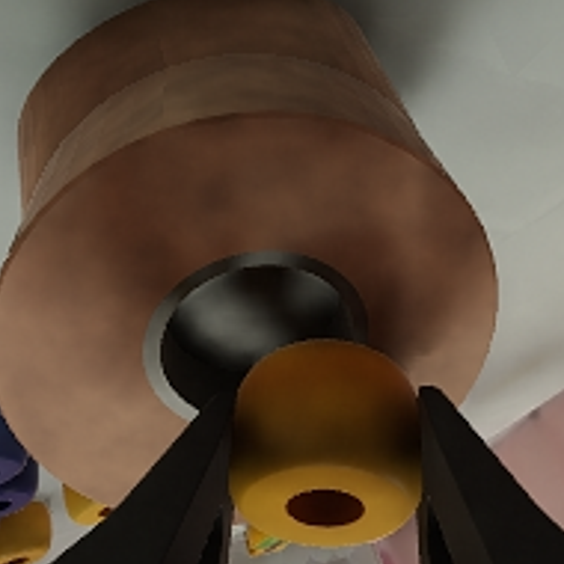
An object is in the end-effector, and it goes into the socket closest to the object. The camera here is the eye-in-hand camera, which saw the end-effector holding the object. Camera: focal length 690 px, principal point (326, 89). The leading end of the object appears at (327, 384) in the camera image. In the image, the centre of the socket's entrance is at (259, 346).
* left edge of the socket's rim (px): (162, 369)
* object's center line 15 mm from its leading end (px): (325, 482)
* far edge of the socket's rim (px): (274, 417)
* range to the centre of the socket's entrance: 11.5 cm
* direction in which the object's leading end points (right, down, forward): [0.02, -0.57, 0.82]
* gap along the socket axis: 3.4 mm
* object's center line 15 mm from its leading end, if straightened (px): (347, 465)
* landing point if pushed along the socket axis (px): (323, 368)

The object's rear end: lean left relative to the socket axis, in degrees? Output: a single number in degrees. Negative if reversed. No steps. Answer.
13

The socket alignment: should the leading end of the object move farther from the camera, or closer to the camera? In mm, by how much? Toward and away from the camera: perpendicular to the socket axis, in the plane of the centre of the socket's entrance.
closer, 7.4 mm

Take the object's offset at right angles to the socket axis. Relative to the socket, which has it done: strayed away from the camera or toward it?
away

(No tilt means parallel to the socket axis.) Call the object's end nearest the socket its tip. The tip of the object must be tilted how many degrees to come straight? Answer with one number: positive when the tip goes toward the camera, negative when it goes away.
-12°

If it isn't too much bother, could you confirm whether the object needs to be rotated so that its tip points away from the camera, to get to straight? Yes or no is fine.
Yes
